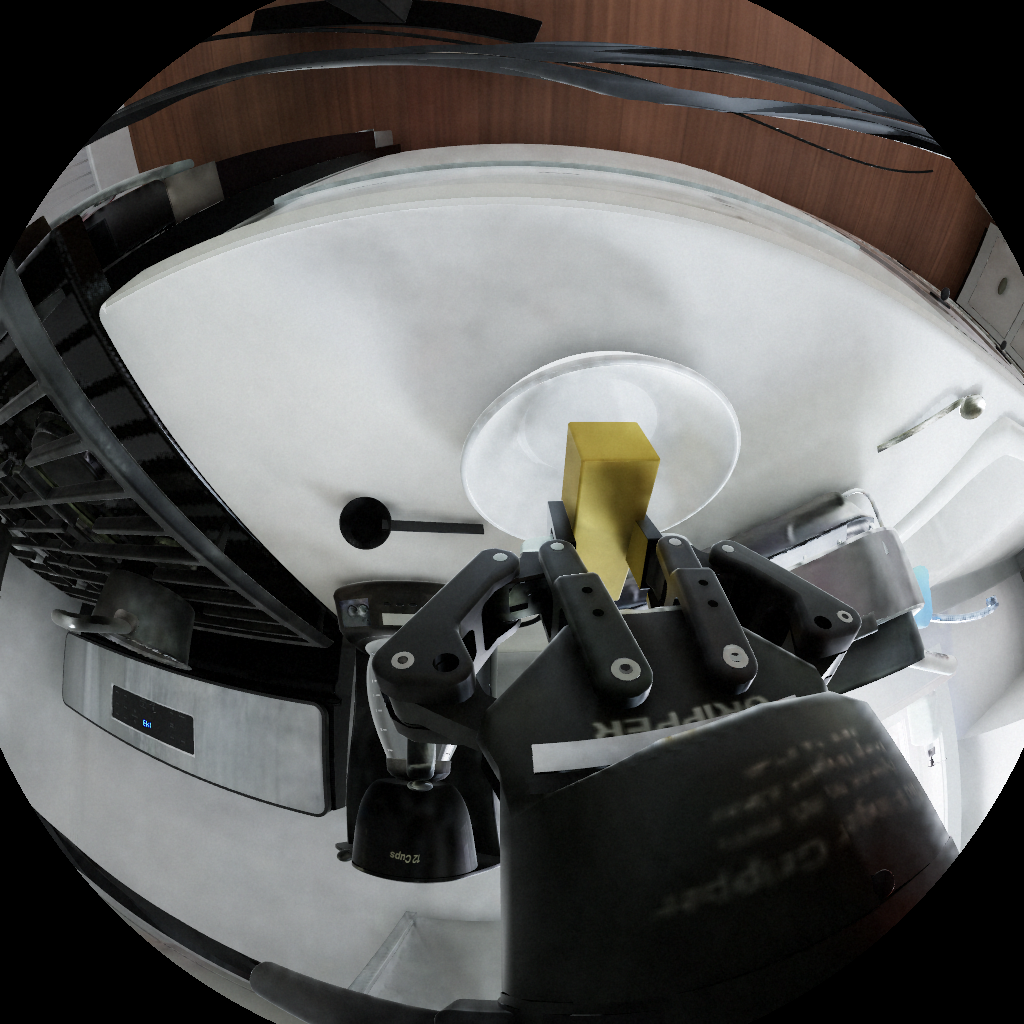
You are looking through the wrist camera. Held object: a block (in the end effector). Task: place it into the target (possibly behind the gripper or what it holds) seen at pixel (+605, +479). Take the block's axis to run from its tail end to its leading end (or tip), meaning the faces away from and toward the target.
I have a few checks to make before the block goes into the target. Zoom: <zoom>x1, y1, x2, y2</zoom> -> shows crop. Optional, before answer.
<zoom>390, 180, 870, 660</zoom>
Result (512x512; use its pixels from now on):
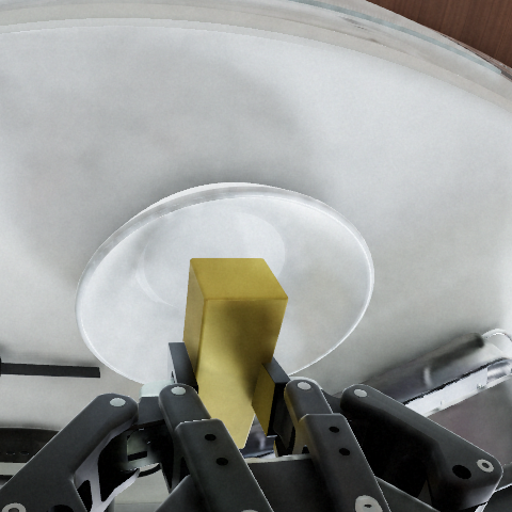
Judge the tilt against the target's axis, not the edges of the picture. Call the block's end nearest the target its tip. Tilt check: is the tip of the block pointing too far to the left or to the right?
left
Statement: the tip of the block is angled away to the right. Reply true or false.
false
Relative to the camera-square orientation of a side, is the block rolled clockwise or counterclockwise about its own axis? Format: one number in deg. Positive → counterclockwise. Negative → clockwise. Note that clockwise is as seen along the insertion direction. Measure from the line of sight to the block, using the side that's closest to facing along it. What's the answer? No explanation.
-18.3
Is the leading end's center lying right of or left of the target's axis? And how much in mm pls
8.0 mm left
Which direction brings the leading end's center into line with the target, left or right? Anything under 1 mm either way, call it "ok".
Right
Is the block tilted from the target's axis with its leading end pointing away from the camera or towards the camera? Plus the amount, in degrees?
13.1° away
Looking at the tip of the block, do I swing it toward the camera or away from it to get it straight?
Toward
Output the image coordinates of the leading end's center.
(215, 343)
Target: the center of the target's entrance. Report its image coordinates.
(229, 319)
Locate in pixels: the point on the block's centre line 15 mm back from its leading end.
(221, 367)
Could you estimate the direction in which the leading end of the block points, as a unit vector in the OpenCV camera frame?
[-0.02, -0.67, 0.74]
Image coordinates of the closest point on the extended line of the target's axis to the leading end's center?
(233, 340)
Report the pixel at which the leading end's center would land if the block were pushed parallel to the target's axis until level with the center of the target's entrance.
(211, 322)
